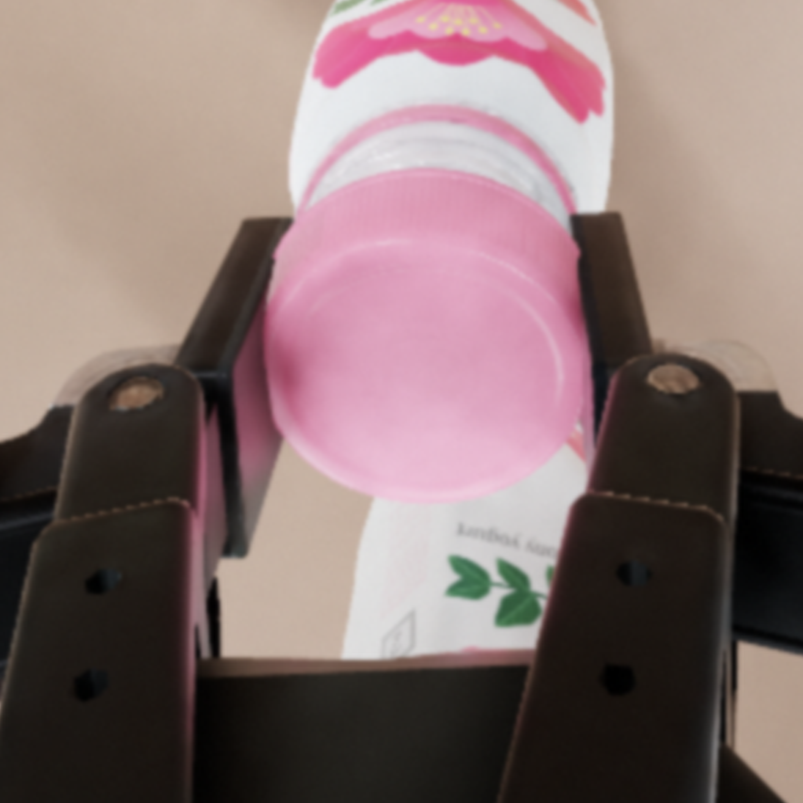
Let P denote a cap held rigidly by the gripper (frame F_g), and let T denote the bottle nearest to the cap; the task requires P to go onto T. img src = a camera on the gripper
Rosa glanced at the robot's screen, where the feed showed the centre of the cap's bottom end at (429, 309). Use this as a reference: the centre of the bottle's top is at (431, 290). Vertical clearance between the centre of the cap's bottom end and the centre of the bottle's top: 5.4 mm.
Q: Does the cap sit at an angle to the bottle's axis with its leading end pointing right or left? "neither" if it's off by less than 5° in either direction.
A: neither
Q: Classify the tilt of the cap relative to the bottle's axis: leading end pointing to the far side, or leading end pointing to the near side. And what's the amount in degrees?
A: Near side, 14.7°
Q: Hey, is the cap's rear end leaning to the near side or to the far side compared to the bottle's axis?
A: Far side
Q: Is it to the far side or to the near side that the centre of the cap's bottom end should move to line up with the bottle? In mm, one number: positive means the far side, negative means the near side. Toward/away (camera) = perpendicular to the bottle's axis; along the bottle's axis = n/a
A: 0
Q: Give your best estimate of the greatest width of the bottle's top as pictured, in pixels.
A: 269 px
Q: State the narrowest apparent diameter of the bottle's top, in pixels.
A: 259 px
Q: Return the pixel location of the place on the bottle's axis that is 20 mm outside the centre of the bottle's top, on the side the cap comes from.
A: (419, 367)
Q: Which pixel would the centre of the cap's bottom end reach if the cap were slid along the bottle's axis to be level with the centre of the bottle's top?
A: (431, 290)
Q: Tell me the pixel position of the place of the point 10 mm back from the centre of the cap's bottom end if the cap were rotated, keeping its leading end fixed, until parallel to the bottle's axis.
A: (423, 347)
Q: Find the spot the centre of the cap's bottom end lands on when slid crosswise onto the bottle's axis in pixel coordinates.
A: (428, 309)
